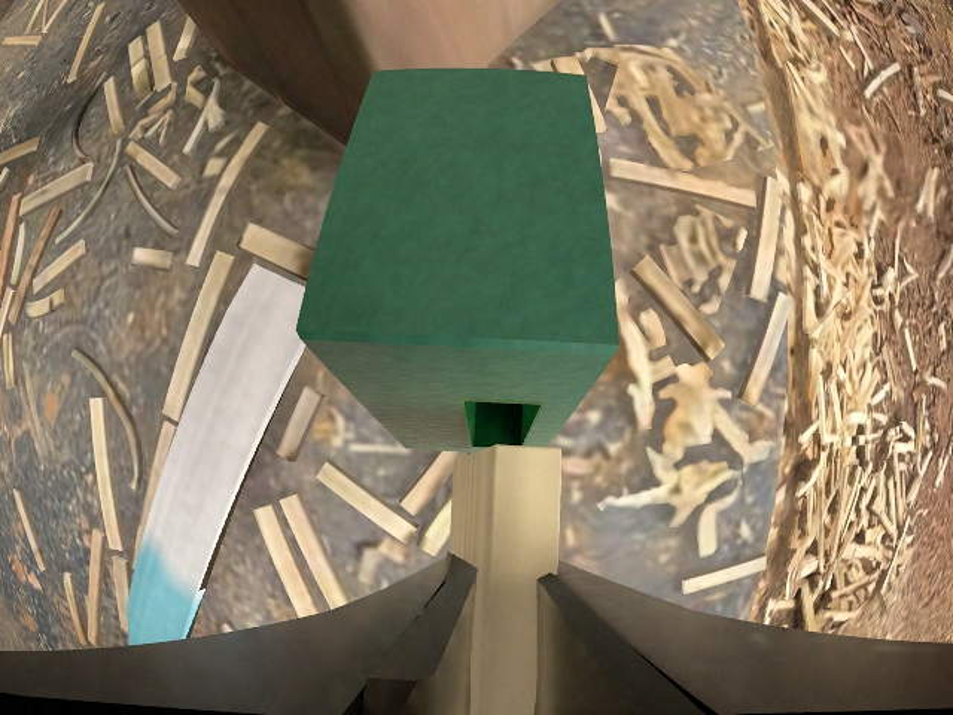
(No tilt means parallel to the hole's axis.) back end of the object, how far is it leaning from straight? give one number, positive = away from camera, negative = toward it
+4°
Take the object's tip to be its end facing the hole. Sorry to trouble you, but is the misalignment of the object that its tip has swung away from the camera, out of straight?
No
